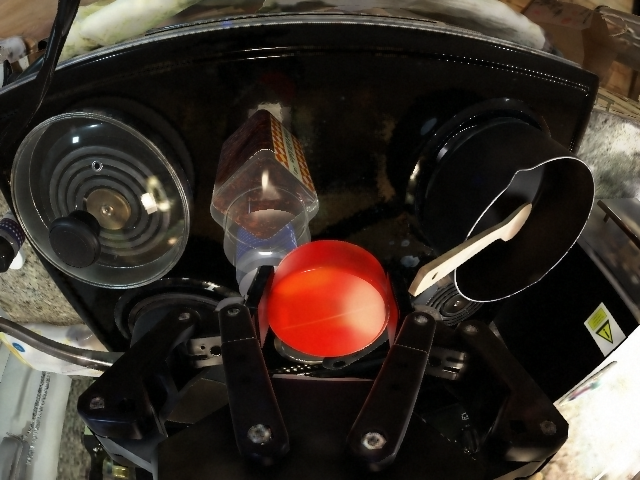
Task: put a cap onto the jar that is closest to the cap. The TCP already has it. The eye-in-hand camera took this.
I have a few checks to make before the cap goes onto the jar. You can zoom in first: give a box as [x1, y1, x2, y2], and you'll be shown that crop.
[150, 50, 490, 390]
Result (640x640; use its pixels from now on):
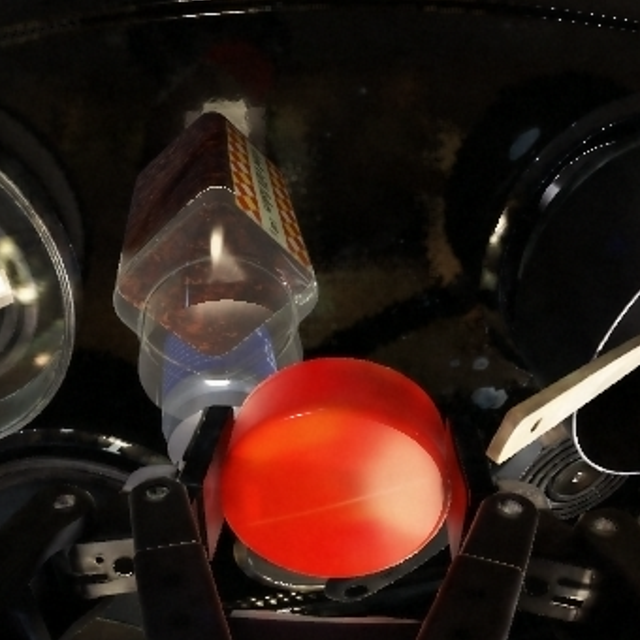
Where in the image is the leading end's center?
(338, 447)
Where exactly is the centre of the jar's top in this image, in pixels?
(221, 368)
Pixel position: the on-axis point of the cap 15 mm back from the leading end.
(336, 484)
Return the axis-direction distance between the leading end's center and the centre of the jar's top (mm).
36.6 mm
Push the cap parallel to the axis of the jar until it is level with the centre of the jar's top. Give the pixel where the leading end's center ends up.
(314, 358)
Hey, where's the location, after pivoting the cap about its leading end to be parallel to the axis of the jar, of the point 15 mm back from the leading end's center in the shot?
(350, 492)
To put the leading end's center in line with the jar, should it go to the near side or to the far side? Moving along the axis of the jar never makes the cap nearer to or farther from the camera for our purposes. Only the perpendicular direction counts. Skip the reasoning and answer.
Near side
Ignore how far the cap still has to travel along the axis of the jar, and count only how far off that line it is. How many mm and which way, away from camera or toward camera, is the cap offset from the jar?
2.7 mm away from the camera.
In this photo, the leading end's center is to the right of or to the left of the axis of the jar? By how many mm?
Right, 28.4 mm
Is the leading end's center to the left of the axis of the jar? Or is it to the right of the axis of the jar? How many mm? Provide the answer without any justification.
Right, 28.4 mm
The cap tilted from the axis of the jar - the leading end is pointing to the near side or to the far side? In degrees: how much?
Far side, 14 degrees
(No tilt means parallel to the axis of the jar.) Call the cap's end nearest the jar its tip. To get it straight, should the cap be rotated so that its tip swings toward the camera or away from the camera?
Toward the camera
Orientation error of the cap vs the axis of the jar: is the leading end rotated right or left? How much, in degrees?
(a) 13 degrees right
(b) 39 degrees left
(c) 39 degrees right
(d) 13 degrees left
a
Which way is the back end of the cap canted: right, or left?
It's canted left.
